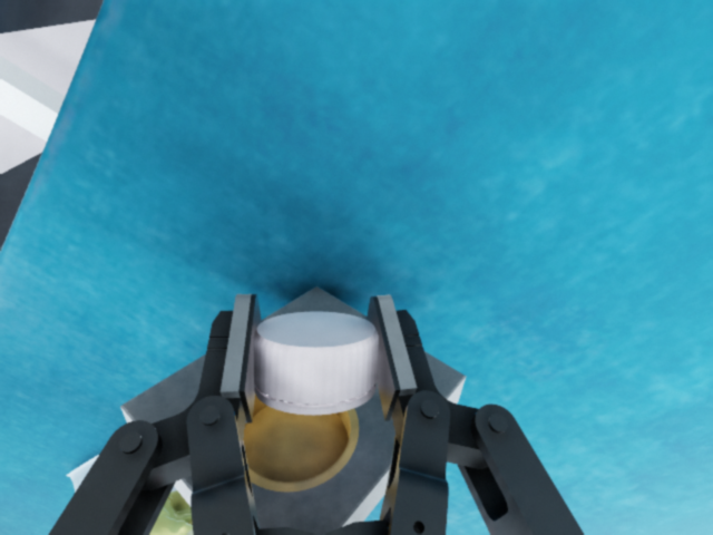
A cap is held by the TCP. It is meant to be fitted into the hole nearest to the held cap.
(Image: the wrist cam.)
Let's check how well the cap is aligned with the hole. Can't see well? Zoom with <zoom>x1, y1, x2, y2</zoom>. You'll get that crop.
<zoom>170, 255, 450, 535</zoom>
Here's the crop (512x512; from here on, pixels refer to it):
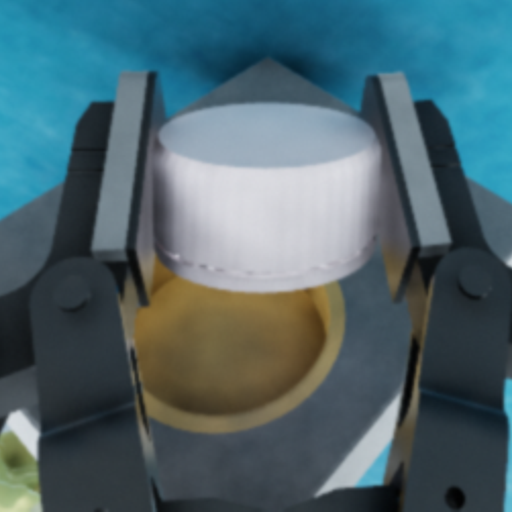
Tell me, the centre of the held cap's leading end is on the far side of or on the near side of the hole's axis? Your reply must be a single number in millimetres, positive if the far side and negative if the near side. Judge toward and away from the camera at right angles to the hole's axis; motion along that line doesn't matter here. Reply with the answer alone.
-12
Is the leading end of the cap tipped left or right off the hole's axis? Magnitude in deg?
1.0° left
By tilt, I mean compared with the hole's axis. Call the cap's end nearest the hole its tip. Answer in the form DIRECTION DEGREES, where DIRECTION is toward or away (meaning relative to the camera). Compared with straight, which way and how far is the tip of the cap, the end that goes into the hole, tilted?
toward 25.6
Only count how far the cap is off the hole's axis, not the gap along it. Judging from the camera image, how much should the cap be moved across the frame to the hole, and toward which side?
8 mm toward the left
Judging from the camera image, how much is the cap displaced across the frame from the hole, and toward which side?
8 mm toward the right
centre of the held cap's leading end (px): (266, 239)
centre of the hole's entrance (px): (225, 312)
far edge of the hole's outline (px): (226, 229)
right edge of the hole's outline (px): (329, 306)
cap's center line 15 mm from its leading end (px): (267, 162)
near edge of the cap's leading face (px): (272, 295)
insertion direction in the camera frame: [-0.06, 0.82, 0.57]
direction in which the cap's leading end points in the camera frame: [-0.03, 0.99, 0.16]
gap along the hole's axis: 39 mm
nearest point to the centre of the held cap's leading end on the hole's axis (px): (221, 193)
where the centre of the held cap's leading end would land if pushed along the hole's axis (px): (264, 357)
